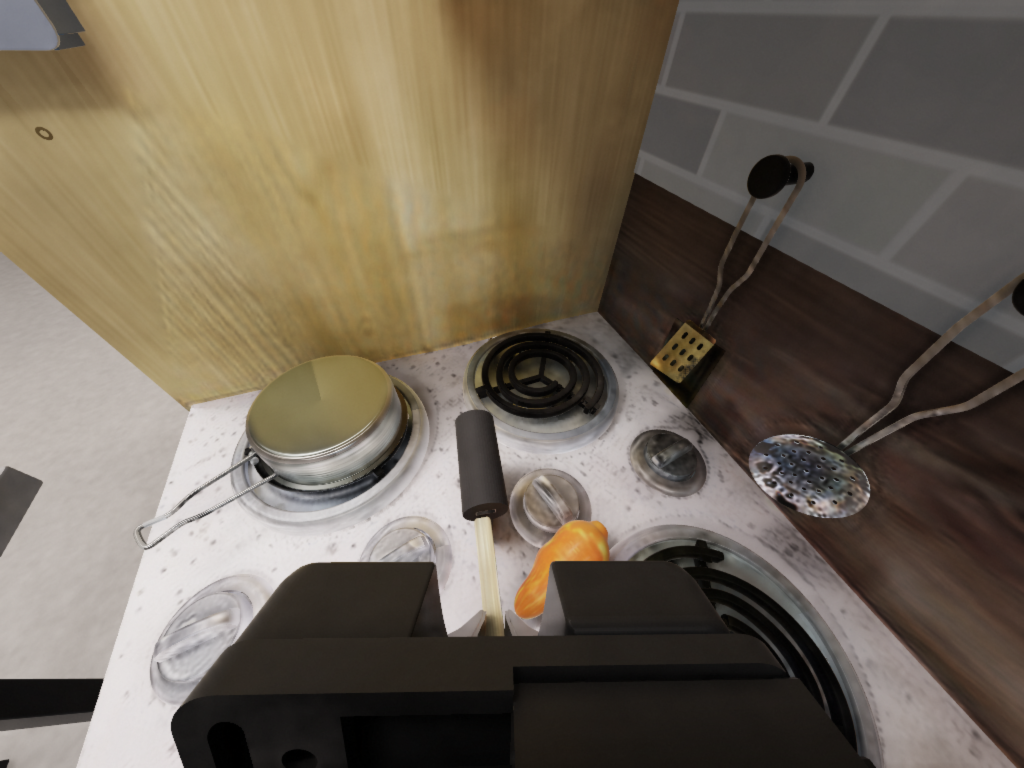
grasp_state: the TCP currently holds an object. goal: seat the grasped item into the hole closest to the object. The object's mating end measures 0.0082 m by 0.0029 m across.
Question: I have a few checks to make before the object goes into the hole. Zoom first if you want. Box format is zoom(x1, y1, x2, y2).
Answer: zoom(440, 500, 540, 600)
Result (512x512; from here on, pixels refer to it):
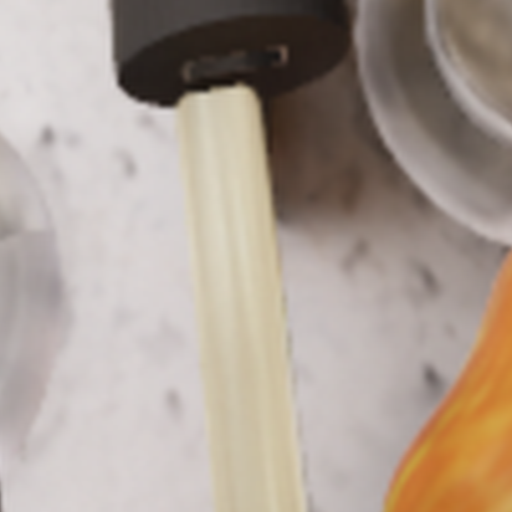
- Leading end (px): (215, 93)
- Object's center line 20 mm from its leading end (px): (242, 328)
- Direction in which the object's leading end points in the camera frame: [-0.17, -0.81, 0.55]
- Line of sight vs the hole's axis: 70°
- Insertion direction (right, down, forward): [-0.18, -0.74, 0.65]
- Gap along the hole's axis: 2.5 mm
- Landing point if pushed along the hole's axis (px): (212, 67)
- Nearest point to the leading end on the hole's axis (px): (238, 89)
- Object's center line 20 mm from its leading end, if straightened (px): (242, 322)

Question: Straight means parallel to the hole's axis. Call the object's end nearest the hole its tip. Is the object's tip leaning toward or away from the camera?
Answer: It's leaning toward the camera.

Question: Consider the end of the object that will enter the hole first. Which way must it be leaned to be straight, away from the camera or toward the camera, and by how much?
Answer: Away from the camera, 7°

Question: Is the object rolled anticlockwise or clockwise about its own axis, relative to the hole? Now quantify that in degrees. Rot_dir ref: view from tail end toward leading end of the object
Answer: Hard to tell from this view: probably between 3° clockwise and 25° anticlockwise. A closer look or another angle would help.
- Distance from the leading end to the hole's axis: 2.2 mm
